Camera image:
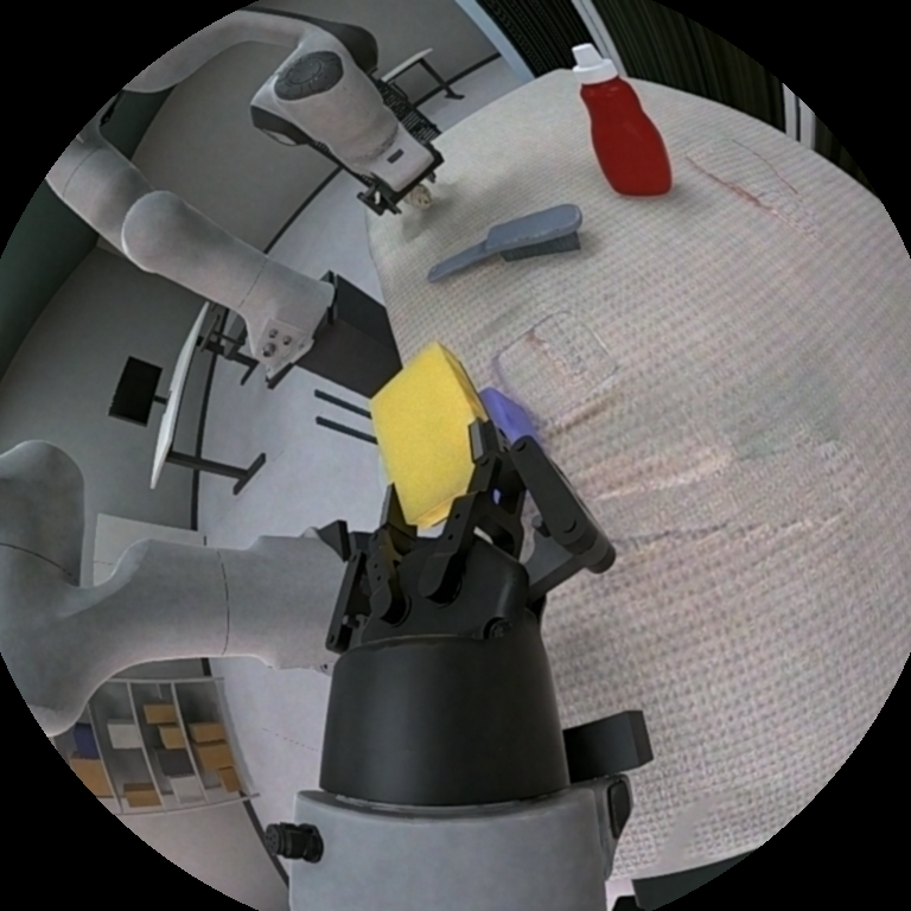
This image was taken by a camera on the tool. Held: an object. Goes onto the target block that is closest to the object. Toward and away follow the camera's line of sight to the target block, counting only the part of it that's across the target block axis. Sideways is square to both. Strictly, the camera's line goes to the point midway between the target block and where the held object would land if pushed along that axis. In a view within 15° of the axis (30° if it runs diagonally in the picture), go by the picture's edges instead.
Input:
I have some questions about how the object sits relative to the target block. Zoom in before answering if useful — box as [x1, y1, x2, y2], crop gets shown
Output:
[350, 350, 580, 580]
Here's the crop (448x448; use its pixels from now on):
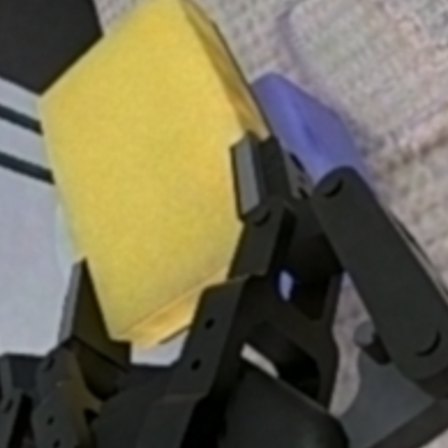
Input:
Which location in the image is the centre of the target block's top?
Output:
(225, 191)
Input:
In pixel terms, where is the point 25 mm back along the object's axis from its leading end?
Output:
(142, 152)
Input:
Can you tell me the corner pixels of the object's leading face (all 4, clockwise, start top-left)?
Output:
(90, 126), (216, 20), (328, 242), (160, 347)
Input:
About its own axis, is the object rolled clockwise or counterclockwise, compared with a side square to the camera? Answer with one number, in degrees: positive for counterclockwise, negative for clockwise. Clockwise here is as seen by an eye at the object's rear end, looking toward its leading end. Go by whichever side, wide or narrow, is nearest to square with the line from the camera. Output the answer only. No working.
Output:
-36
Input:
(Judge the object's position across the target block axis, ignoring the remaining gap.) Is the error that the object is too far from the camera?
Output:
Yes
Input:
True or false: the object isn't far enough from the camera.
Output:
False
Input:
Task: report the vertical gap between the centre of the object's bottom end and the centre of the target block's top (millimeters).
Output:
14.8 mm
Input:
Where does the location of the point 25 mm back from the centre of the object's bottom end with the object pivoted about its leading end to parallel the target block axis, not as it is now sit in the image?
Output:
(143, 153)
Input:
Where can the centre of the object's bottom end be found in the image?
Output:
(189, 174)
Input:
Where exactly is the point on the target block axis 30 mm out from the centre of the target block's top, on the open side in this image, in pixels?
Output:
(175, 168)
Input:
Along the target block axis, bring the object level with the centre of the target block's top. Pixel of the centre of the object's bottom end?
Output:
(213, 185)
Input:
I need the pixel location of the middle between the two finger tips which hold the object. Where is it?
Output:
(178, 222)
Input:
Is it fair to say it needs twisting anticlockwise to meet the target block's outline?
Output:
No
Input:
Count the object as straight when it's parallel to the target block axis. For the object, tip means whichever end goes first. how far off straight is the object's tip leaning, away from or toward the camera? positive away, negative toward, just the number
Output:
-2°
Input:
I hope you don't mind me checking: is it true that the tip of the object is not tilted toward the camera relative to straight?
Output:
No
